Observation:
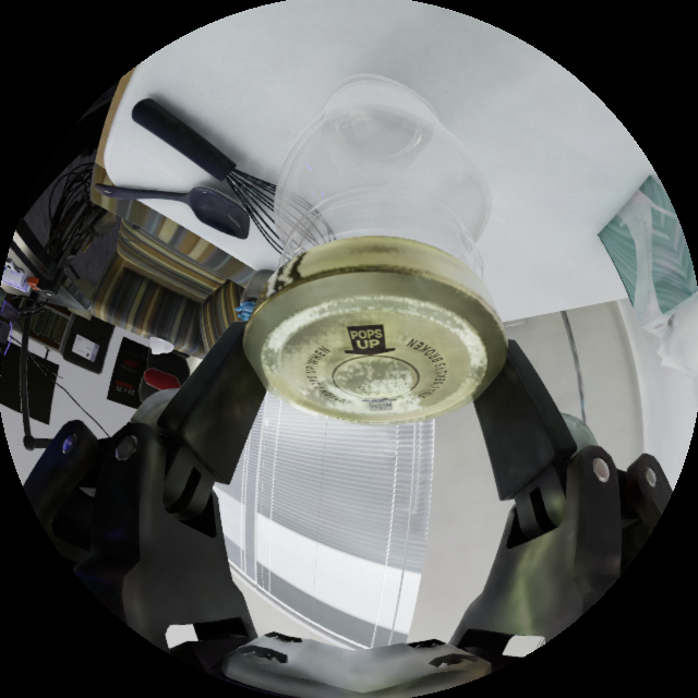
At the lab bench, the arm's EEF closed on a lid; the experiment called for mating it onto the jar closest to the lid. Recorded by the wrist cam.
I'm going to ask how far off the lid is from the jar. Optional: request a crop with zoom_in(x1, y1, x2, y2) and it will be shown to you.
zoom_in(160, 120, 520, 480)
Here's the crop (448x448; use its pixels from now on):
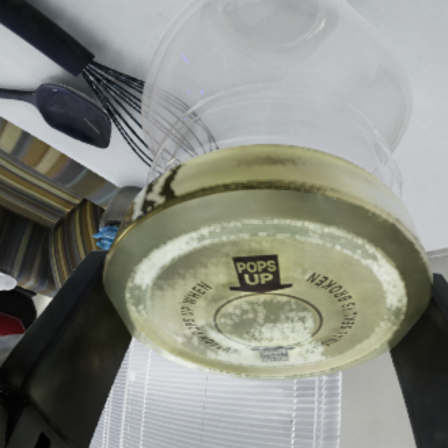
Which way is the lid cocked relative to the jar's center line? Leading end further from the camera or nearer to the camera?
Further
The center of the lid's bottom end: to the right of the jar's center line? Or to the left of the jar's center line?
Left
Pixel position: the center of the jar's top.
(274, 231)
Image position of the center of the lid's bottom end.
(267, 283)
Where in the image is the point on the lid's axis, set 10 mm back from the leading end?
(266, 323)
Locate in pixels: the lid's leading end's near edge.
(265, 141)
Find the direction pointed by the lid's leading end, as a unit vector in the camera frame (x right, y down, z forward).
[0.08, -0.80, 0.60]
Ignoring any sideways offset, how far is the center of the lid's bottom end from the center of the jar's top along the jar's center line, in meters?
0.0131 m
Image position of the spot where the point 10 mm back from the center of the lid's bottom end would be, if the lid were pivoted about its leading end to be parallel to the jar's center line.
(265, 328)
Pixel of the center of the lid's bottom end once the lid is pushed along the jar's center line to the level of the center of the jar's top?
(268, 231)
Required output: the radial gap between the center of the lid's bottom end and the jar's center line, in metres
0.0013
